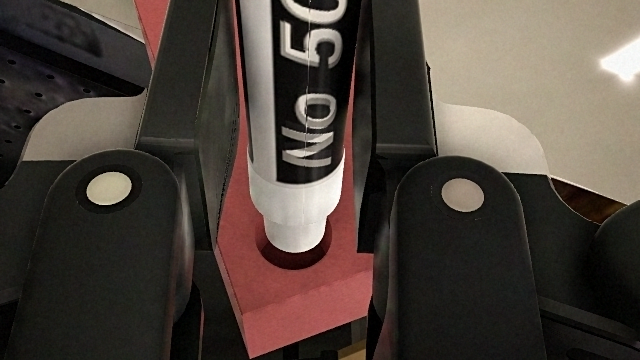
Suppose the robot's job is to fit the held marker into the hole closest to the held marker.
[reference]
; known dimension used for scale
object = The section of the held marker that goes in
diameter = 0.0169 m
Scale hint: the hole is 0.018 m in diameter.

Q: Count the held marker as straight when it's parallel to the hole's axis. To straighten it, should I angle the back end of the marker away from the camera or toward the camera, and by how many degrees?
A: Toward the camera, 9 degrees

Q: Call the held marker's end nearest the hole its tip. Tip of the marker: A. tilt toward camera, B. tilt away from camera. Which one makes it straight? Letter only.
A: B

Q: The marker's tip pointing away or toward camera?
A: toward

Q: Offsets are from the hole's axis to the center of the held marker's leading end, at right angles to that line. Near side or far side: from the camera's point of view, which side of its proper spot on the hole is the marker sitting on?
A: Near side

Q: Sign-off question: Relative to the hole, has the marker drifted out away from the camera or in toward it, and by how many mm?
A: In toward the camera, 7.5 mm
